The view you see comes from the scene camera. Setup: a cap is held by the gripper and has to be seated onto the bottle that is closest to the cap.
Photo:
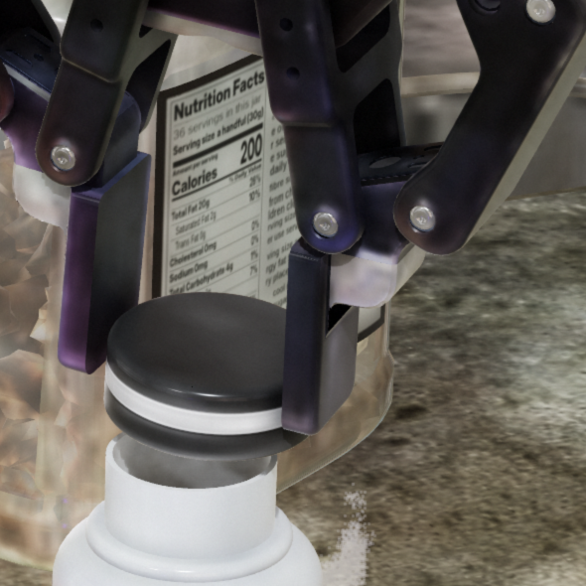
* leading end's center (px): [211, 408]
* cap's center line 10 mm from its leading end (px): [215, 360]
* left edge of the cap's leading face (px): [103, 401]
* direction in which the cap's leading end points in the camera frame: [-0.09, 0.87, 0.49]
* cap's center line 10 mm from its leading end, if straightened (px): [213, 358]
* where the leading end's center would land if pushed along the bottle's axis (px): [210, 448]
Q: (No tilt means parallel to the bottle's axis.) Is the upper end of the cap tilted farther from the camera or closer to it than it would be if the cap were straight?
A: closer
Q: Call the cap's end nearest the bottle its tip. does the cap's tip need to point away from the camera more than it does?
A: no
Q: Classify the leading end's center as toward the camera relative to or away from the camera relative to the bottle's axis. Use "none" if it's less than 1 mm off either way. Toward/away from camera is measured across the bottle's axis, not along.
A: away
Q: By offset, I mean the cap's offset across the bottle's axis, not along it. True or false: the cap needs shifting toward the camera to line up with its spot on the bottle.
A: True
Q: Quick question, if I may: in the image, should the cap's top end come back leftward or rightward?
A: It should come back 2° leftward.
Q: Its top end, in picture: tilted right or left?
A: right
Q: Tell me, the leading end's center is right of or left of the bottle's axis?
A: right
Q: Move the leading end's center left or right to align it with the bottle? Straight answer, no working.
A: left
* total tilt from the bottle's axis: 5 deg
